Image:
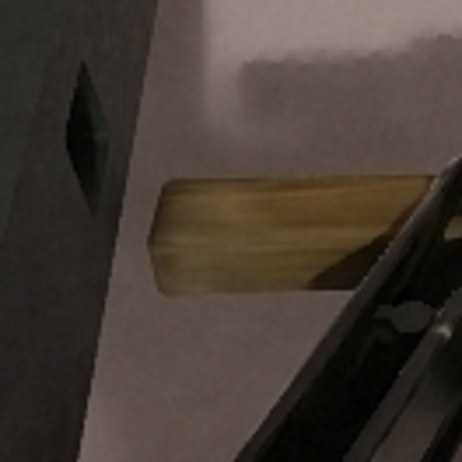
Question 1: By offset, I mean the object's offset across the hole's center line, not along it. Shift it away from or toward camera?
Toward
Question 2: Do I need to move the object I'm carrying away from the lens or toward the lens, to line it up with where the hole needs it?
I need to move it toward the lens.
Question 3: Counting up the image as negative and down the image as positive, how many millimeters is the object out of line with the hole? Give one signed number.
+7.8 mm
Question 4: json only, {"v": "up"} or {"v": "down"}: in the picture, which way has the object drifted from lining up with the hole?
{"v": "down"}
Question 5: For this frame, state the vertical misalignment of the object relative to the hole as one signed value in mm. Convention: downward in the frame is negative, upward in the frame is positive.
-7.8 mm
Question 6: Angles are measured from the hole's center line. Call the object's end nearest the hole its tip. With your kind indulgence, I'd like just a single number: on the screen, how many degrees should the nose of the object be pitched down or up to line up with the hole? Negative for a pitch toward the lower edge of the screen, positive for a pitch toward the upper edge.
-7.2°
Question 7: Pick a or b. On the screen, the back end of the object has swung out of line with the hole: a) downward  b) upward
a
